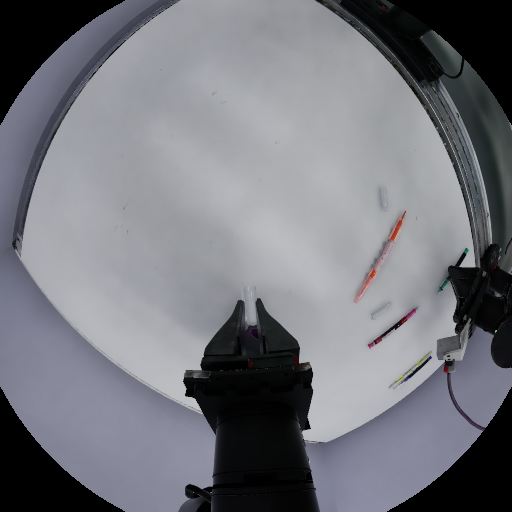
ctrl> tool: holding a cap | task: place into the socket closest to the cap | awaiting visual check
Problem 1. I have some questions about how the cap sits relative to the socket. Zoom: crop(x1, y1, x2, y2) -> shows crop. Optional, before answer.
crop(200, 270, 300, 370)
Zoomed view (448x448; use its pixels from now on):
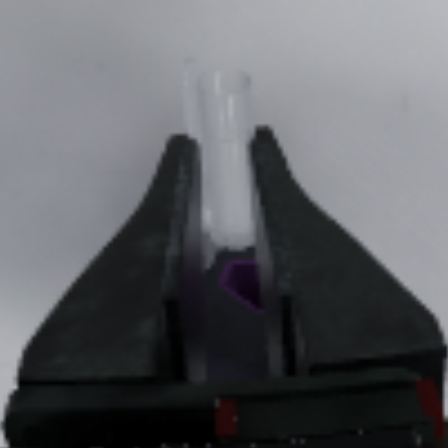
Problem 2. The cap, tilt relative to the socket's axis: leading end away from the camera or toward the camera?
Toward
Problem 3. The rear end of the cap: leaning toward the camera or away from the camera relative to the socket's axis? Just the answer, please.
Away
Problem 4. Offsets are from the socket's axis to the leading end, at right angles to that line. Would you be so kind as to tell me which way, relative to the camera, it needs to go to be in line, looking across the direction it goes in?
Toward the camera
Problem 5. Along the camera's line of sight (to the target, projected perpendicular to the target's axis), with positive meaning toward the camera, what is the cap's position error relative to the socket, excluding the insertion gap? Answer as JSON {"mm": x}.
{"mm": -2.1}
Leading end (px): (229, 232)
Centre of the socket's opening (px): (264, 283)
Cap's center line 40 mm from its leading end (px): (215, 78)
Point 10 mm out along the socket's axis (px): (262, 259)
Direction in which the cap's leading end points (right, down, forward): [0.06, 0.95, 0.31]
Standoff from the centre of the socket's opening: 18.6 mm
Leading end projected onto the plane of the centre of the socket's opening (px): (233, 278)
